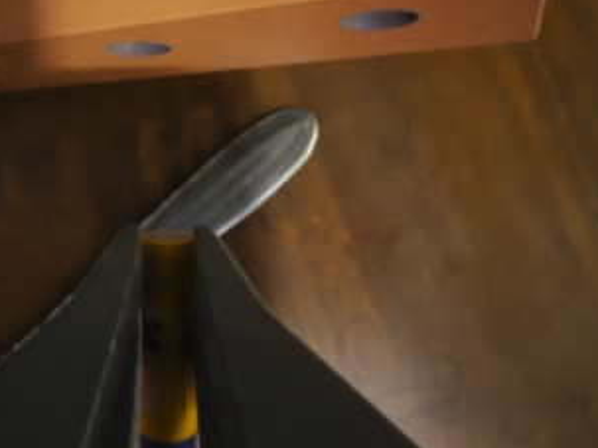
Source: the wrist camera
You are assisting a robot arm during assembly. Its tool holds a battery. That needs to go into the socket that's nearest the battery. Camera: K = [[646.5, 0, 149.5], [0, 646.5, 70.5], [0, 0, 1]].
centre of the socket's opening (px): x=140, y=49
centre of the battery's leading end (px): x=167, y=235
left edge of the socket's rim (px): x=109, y=49
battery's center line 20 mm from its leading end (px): x=167, y=350
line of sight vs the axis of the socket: 77°
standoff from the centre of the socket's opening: 35 mm
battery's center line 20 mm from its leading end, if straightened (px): x=167, y=356
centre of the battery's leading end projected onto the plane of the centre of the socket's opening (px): x=166, y=42

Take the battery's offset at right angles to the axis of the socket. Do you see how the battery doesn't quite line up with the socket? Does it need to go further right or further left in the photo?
It needs to go further left.

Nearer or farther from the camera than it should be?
nearer

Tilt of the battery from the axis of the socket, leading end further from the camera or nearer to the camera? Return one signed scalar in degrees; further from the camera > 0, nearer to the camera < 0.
-10

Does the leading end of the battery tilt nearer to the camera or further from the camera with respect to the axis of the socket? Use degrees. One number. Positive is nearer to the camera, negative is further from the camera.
10
